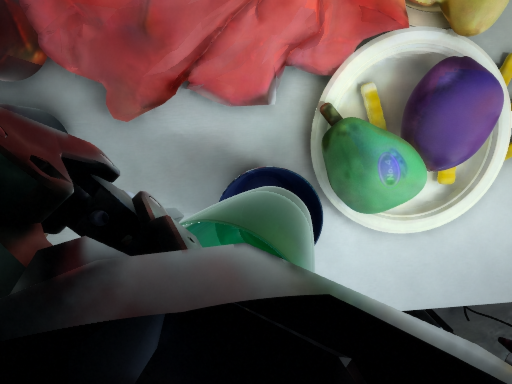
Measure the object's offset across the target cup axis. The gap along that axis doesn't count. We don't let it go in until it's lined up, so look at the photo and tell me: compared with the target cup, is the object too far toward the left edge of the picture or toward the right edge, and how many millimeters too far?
Toward the right edge, 2.7 mm
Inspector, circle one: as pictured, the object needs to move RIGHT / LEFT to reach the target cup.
Left
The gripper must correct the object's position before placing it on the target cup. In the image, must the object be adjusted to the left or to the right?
To the left
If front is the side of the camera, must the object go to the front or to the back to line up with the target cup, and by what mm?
To the back, 4.0 mm.
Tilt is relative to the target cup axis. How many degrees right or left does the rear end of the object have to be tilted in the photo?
22° right.
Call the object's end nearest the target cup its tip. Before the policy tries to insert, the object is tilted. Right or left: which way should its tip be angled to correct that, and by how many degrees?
Left, 22 degrees
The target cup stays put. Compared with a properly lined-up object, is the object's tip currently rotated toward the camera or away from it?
The tip is rotated 5° toward the camera.
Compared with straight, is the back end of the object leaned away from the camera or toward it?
Away from the camera
